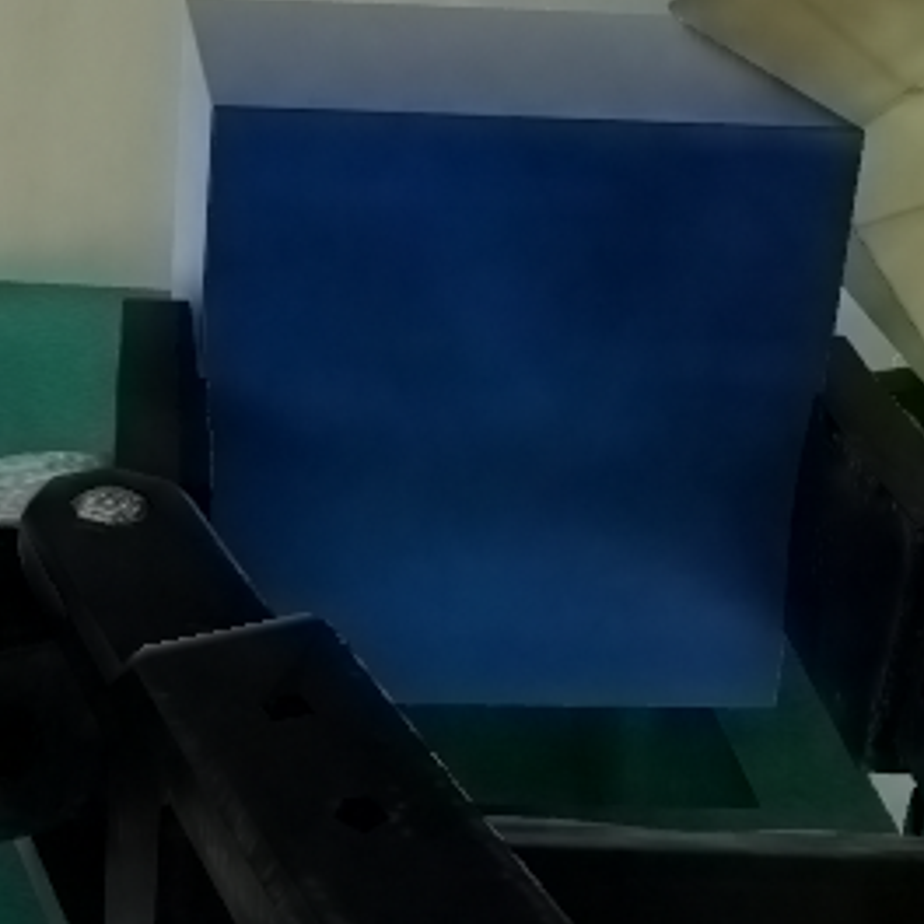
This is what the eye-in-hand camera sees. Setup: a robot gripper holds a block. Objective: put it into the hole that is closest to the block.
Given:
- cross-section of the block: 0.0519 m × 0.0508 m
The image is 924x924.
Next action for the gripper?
Tilt the block's tail end 4° right and 7° toward the camera, pivoting on its leading end. Then slide it straight in.
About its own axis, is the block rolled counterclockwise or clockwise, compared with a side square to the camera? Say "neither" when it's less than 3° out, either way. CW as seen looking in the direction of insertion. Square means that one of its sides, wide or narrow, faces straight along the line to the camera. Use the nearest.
Counterclockwise
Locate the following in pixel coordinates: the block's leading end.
(433, 569)
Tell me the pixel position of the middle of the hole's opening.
(419, 620)
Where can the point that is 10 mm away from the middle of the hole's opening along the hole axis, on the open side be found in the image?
(433, 537)
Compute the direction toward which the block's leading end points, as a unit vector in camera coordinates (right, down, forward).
[-0.05, 0.96, 0.29]
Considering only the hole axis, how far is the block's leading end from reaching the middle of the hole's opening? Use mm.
6.6 mm
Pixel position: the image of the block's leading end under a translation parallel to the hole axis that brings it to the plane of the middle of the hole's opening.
(423, 622)
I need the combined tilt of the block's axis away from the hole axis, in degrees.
9°
